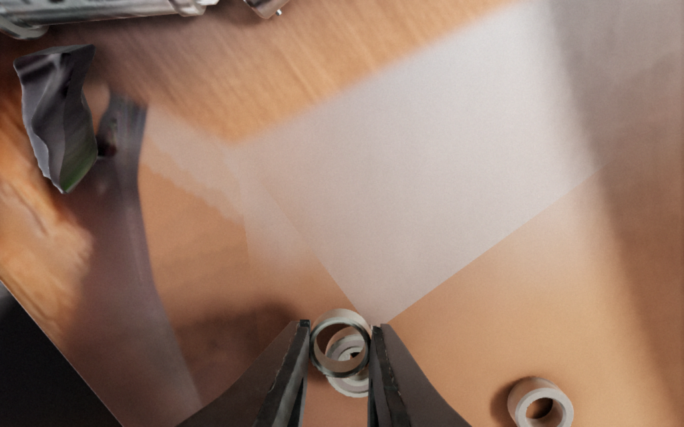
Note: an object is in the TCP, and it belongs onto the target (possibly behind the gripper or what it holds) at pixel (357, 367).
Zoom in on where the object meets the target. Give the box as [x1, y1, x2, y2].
[200, 157, 470, 427]
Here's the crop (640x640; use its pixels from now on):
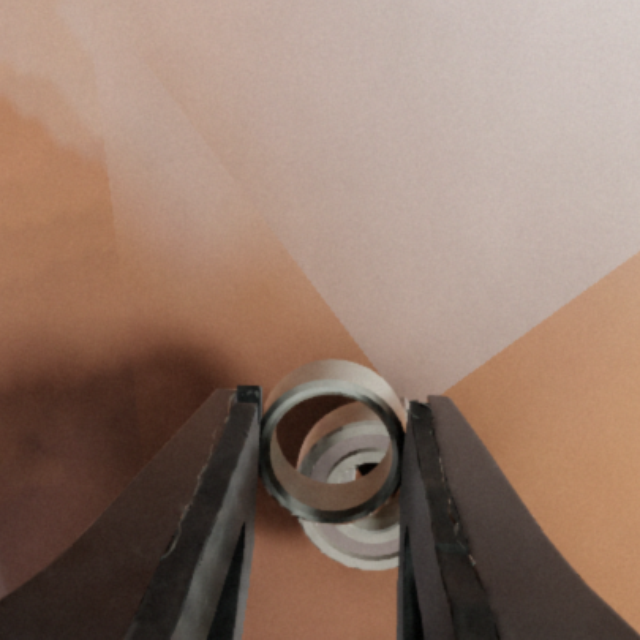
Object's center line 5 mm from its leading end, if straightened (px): [332, 447]
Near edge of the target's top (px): [373, 422]
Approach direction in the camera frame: [0.02, -0.12, 0.99]
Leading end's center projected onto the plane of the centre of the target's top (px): [335, 393]
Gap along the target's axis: 9 mm
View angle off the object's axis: 26°
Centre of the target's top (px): [372, 498]
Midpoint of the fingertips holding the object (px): [331, 436]
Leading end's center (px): [333, 426]

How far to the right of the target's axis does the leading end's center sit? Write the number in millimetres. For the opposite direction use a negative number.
-5
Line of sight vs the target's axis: 31°

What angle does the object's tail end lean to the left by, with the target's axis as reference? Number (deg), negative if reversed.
1

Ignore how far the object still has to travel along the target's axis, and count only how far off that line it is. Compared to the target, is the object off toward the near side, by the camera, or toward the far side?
Toward the near side, 15 mm.

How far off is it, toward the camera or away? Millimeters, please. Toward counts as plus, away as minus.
+15 mm
